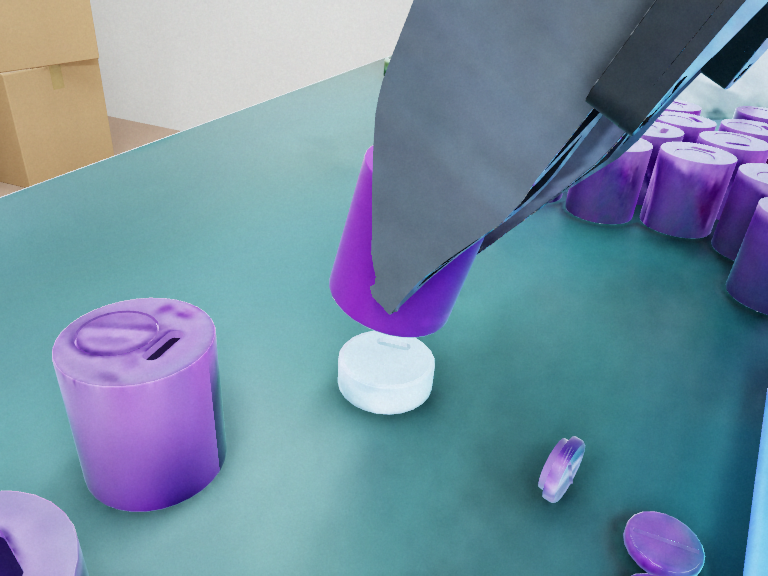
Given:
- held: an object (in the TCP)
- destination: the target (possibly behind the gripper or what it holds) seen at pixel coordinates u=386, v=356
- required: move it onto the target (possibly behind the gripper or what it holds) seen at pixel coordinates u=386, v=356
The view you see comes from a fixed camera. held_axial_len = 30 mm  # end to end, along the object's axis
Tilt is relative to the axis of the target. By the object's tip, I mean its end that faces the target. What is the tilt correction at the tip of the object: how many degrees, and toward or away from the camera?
4° toward the camera
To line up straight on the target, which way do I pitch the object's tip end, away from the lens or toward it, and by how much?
Toward the lens, 4°
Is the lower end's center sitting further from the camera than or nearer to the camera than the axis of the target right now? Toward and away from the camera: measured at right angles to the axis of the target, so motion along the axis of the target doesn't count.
Nearer
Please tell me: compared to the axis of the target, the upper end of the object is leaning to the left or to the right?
Right
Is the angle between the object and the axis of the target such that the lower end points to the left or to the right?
Left
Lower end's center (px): (389, 295)
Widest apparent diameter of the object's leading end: 125 px
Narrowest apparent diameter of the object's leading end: 71 px
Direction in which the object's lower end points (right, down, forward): [-0.28, 0.78, 0.56]
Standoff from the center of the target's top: 18.4 mm
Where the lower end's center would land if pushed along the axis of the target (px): (384, 362)
